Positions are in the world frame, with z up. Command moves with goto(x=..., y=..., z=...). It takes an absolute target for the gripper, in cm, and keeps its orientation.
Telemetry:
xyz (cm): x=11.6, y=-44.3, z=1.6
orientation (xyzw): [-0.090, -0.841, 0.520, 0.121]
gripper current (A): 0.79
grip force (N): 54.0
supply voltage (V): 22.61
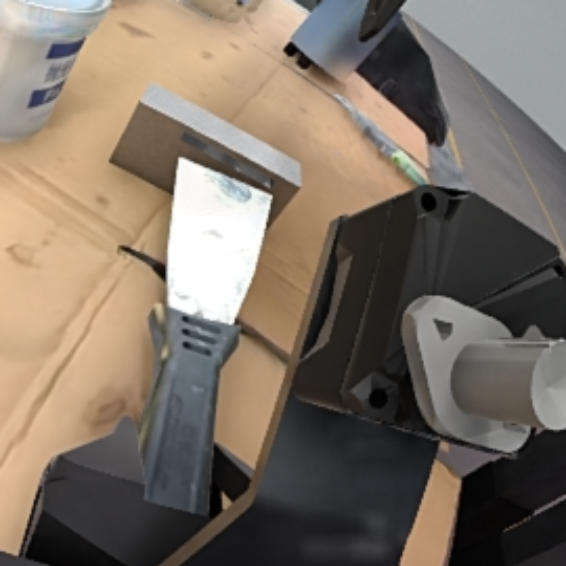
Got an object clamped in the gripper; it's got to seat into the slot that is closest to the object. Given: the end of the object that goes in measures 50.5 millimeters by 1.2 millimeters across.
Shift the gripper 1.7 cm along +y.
goto(x=11.6, y=-42.6, z=1.6)
